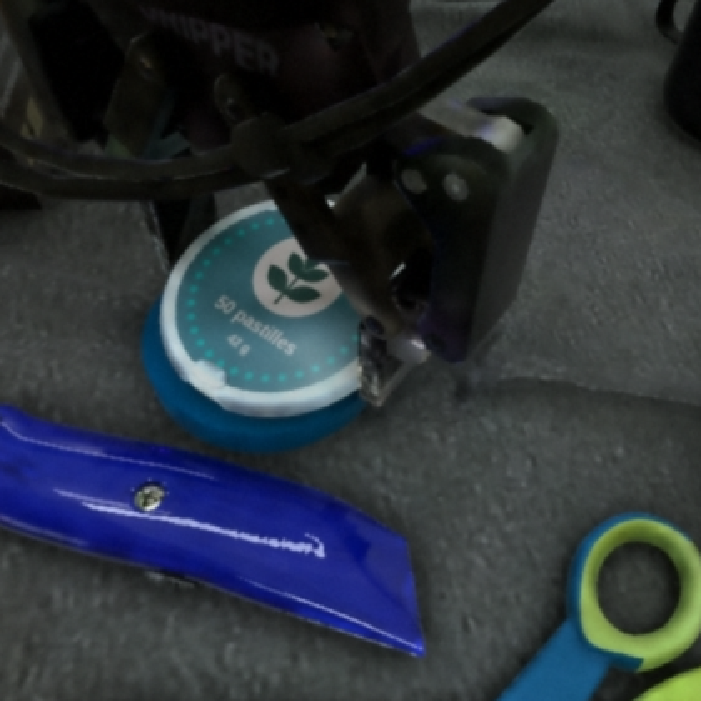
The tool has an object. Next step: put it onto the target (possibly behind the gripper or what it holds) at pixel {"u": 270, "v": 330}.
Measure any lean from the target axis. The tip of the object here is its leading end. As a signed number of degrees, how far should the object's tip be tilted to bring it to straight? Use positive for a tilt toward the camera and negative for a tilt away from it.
+10°
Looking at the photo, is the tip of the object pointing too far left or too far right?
It's pointing too far right.
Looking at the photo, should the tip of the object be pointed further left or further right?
It should be pointed further left.
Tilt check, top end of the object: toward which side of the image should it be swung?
Right
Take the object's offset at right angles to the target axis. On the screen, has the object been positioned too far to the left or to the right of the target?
It has been positioned too far to the right.
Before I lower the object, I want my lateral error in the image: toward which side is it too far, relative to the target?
The right.
